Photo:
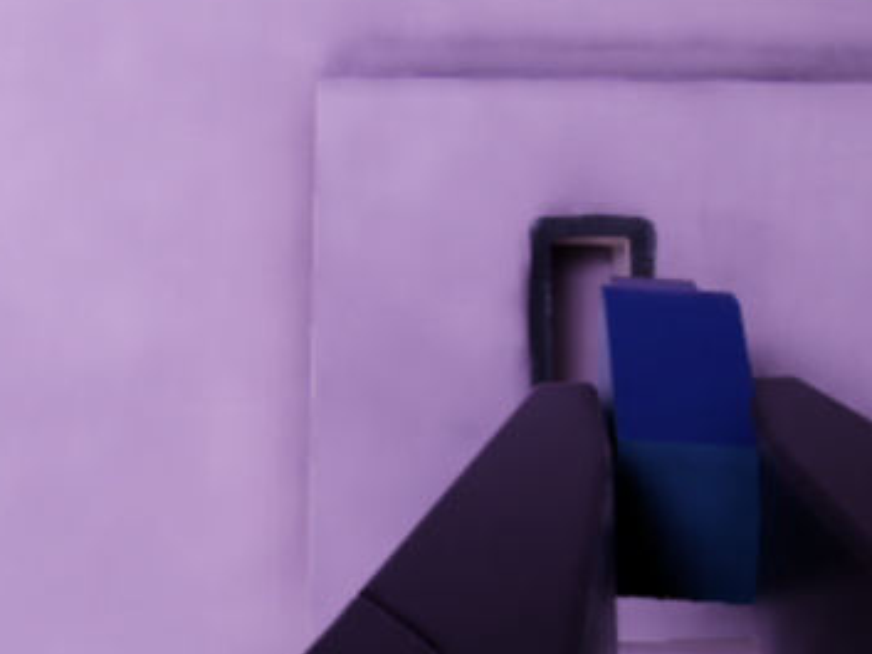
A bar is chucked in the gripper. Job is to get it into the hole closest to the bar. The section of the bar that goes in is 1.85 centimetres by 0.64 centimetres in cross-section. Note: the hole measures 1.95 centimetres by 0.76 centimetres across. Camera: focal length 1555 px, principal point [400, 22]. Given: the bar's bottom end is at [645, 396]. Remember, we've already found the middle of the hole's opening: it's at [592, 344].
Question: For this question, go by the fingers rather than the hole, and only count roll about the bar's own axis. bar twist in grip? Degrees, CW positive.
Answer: +6°
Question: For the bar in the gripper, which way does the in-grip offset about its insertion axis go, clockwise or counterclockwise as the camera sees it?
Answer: clockwise
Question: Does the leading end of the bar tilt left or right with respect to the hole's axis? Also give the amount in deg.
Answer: right, 6 degrees
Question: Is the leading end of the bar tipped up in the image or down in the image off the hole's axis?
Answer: up
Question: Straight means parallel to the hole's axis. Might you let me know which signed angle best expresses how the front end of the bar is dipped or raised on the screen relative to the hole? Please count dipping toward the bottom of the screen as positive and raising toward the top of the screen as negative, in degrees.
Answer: -16°
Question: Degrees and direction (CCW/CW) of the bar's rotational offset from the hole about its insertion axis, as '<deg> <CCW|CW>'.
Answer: 3 CW
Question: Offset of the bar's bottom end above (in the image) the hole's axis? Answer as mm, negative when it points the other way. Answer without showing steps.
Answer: -4.2
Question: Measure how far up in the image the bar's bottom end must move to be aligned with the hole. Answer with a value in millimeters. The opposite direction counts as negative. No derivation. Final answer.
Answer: +4.2
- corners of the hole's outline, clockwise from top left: [548, 234], [632, 235], [638, 458], [552, 457]
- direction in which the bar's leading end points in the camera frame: [0.06, -0.06, 1.00]
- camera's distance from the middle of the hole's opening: 14.3 cm
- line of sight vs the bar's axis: 18 degrees
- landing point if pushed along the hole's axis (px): [603, 393]
